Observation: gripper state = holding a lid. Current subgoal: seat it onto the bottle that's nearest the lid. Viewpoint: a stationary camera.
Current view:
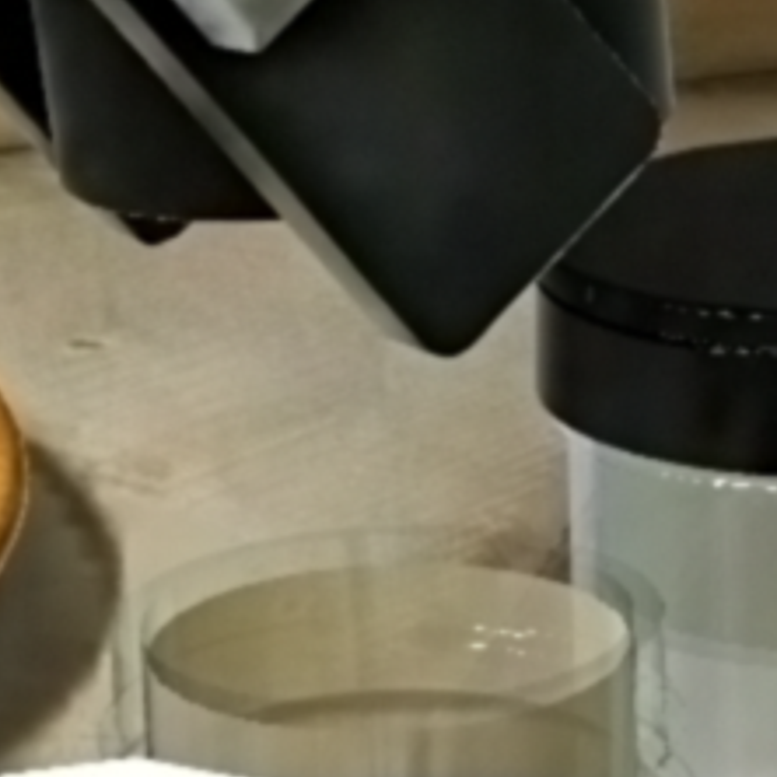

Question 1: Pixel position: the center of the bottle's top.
(387, 616)
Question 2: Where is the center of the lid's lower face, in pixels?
(366, 142)
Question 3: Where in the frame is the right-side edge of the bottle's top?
(667, 605)
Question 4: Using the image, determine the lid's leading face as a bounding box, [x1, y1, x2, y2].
[59, 65, 674, 225]
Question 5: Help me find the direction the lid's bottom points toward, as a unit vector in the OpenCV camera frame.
[0.12, 0.97, 0.23]
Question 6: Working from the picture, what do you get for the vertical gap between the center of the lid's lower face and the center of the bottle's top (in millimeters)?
33.1 mm
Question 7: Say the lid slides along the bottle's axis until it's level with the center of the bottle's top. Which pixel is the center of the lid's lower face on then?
(385, 617)
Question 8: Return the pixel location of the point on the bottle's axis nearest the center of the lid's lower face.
(368, 142)
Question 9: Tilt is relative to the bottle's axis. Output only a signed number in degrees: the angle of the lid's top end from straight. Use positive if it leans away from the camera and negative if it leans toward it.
3
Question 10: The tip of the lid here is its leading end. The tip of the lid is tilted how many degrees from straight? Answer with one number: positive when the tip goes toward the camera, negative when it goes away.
+3°
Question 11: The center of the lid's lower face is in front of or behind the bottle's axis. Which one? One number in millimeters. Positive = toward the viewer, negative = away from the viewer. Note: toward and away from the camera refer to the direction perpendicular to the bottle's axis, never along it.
+0.1
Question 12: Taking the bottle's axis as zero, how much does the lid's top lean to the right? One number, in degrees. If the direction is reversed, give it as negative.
-5
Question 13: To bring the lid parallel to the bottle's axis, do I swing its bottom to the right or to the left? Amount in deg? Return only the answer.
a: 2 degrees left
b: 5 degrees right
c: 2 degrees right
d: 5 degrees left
d
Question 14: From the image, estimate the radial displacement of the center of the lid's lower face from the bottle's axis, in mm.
0.2 mm
